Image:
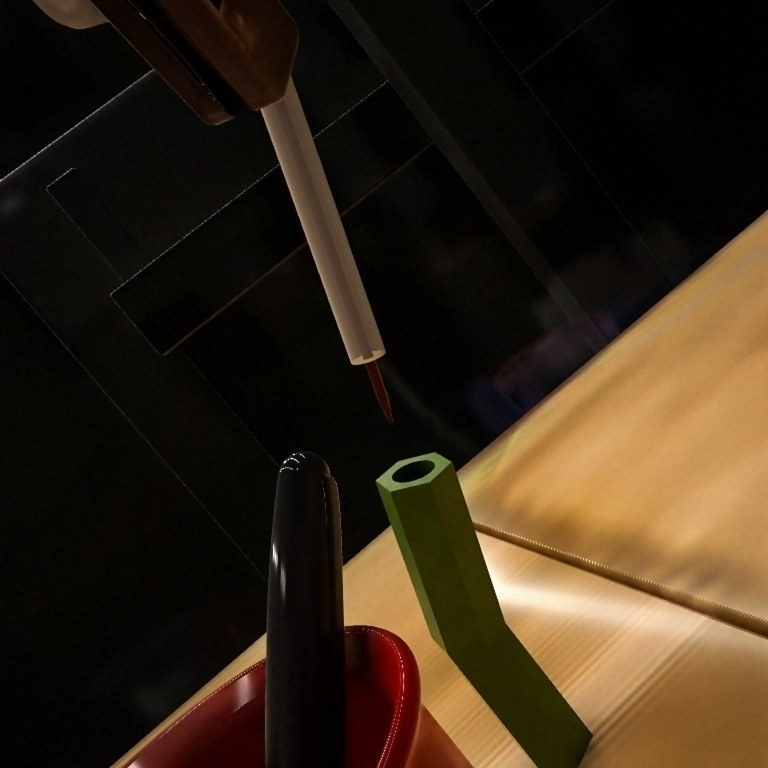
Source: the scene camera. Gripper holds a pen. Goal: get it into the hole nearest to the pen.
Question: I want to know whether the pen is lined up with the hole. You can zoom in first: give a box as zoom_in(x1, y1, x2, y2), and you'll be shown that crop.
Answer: zoom_in(270, 280, 500, 510)
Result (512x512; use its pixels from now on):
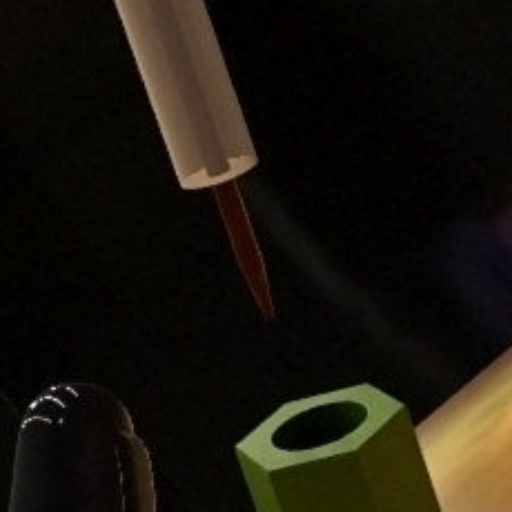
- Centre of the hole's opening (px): (319, 425)
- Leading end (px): (270, 318)
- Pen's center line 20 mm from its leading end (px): (206, 134)
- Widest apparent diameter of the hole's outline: 101 px
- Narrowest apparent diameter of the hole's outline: 39 px
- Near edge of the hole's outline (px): (326, 444)
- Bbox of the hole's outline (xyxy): [271, 401, 367, 451]
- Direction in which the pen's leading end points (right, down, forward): [0.31, 0.91, 0.28]
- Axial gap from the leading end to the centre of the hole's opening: 14.1 mm
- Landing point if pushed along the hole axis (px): (312, 440)
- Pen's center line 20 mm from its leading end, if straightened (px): (207, 135)
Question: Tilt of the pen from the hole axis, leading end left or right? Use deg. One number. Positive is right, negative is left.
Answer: 0
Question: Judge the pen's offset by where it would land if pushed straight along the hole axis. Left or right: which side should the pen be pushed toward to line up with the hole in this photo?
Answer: right
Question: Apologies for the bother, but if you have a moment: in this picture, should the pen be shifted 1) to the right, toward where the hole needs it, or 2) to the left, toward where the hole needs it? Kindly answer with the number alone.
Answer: 1
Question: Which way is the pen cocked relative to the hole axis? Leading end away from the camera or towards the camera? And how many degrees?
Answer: 1° towards
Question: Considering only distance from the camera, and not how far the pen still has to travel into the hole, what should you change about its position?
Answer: Move it farther from the camera
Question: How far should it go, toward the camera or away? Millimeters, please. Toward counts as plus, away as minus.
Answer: -3.2 mm
